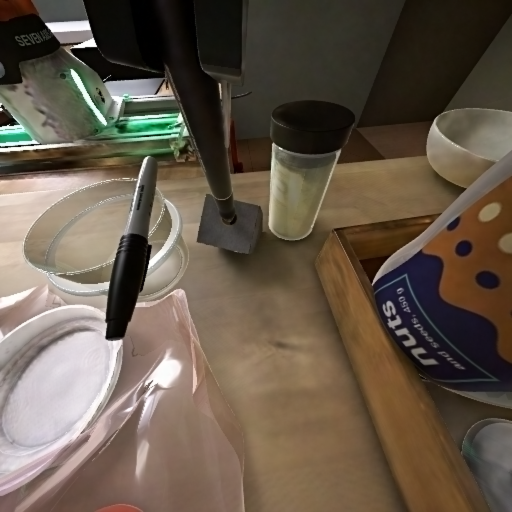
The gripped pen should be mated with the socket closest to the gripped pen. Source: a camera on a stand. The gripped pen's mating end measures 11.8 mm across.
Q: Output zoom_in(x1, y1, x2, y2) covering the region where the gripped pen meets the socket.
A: zoom_in(160, 170, 260, 270)
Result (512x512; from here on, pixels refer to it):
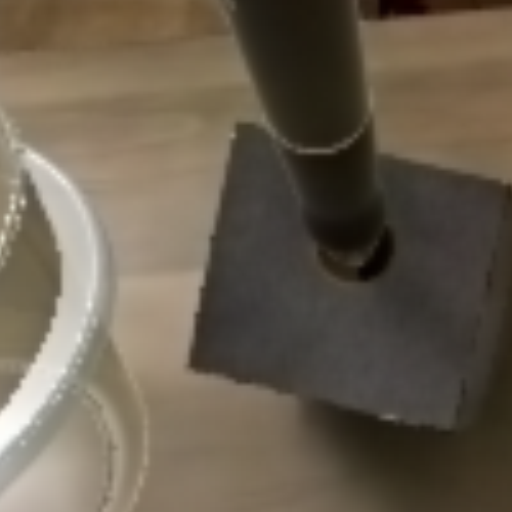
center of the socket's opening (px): (354, 243)
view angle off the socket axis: 15 degrees
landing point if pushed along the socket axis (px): (357, 259)
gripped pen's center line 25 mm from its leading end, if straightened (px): (311, 238)
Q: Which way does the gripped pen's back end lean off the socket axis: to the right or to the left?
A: right
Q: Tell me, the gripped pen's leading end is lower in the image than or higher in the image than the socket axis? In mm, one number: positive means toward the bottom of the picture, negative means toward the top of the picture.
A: 2
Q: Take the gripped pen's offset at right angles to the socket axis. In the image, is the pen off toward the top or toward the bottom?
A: Bottom
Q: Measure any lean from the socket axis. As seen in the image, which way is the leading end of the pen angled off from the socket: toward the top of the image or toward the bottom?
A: bottom
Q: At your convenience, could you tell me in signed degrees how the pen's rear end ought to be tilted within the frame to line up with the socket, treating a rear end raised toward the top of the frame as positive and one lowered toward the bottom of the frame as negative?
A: -11°
